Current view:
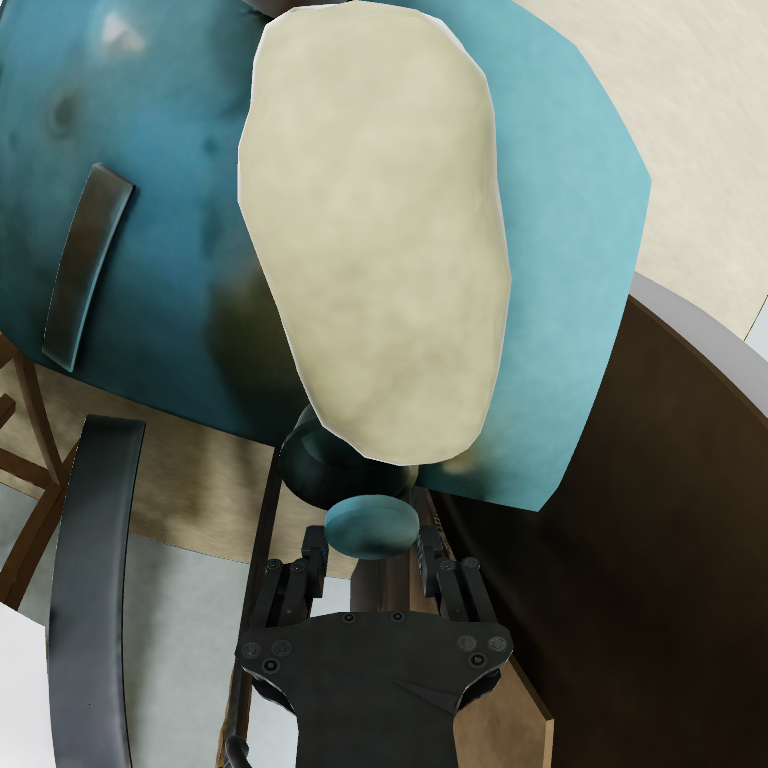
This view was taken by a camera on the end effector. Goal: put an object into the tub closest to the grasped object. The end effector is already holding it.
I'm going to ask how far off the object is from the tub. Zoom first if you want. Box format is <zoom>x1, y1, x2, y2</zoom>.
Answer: <zoom>180, 320, 500, 640</zoom>
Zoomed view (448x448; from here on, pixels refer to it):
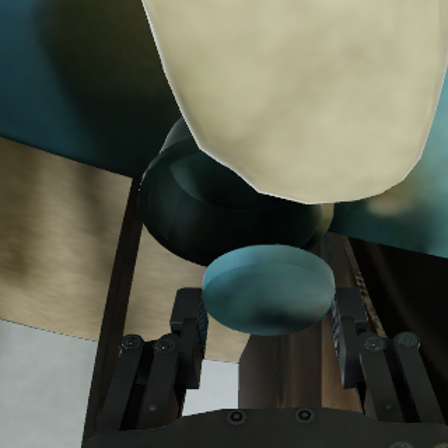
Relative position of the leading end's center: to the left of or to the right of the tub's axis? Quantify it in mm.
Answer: 12 mm right
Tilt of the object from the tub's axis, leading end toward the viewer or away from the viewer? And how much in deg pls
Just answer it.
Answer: 1 degree toward
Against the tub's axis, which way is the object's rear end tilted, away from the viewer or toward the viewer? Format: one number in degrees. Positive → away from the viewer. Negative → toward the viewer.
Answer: 1
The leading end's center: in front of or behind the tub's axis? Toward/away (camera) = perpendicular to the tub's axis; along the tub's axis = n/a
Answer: Behind
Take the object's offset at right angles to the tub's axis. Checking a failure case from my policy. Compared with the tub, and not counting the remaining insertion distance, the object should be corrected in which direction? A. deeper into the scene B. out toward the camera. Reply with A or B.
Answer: B
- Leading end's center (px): (268, 279)
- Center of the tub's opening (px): (235, 213)
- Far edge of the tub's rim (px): (236, 265)
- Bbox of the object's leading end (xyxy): [204, 240, 331, 311]
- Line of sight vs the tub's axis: 48 degrees
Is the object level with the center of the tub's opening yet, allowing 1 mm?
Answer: No
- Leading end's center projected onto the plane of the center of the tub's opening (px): (267, 221)
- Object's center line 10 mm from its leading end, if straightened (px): (269, 304)
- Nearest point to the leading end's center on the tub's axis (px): (232, 272)
